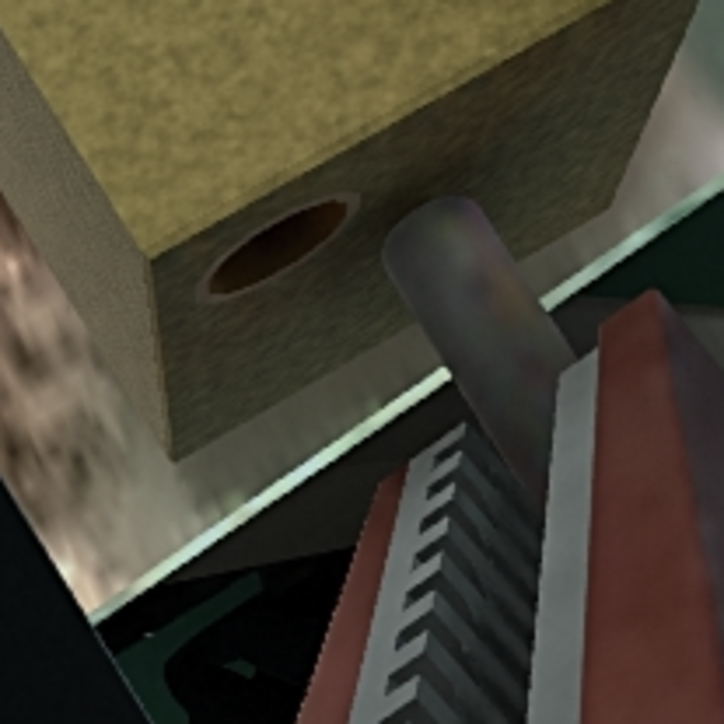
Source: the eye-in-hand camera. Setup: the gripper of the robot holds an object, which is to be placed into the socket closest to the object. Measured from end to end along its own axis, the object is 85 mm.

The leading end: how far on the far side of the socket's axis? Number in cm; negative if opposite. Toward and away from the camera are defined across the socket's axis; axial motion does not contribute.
0.71
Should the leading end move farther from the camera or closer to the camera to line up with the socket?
Closer
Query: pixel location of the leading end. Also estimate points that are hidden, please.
[415, 214]
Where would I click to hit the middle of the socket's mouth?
[278, 247]
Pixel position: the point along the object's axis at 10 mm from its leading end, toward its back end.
[512, 356]
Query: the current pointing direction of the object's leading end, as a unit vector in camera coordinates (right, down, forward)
[-0.55, -0.81, 0.19]
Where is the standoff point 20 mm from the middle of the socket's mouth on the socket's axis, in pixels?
[478, 556]
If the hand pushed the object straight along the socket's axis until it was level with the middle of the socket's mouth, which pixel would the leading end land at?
[408, 203]
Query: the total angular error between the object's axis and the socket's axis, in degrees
1°
